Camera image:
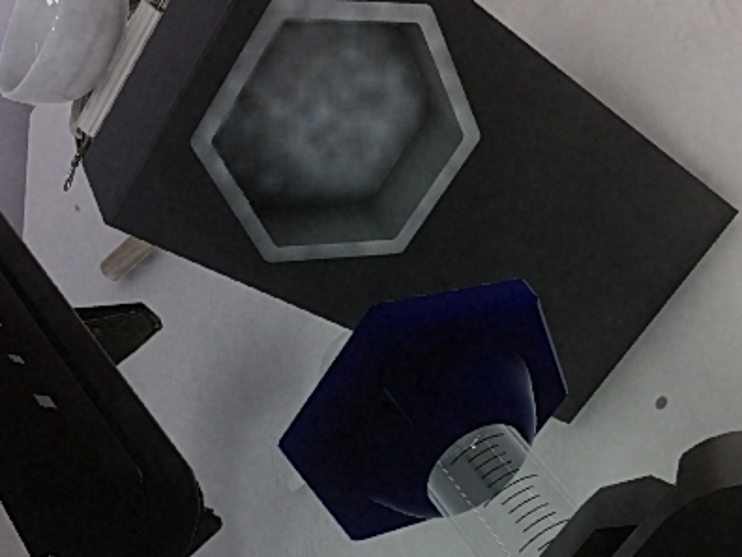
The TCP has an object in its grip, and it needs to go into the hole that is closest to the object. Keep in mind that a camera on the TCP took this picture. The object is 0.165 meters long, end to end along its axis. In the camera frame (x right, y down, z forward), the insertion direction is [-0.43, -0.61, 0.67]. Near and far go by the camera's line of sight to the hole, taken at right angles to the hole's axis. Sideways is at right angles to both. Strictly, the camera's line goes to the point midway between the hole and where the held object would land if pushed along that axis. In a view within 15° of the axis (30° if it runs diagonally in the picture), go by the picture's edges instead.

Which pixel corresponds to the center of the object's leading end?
(427, 407)
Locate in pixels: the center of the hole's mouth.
(344, 139)
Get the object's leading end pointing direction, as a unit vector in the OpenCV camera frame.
[-0.53, -0.63, 0.57]
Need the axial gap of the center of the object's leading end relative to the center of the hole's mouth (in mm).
89.2 mm
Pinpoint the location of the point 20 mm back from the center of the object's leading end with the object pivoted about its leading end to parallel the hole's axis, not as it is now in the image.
(472, 475)
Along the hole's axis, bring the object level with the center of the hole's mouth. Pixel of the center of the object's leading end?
(284, 194)
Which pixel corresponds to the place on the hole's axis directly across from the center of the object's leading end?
(507, 336)
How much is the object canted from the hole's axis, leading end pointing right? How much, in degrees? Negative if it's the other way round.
-3
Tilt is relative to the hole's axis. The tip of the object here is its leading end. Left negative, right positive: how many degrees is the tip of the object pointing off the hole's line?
-3°
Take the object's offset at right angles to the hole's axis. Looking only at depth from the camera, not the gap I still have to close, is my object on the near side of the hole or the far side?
It's on the far side.
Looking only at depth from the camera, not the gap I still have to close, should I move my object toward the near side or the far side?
Toward the near side.
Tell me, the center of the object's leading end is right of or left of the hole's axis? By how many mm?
Left, 19.6 mm
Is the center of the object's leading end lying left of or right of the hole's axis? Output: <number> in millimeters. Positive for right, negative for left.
-19.6
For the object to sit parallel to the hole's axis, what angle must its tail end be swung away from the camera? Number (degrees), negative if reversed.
-7
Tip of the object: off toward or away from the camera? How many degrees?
Toward, 7°
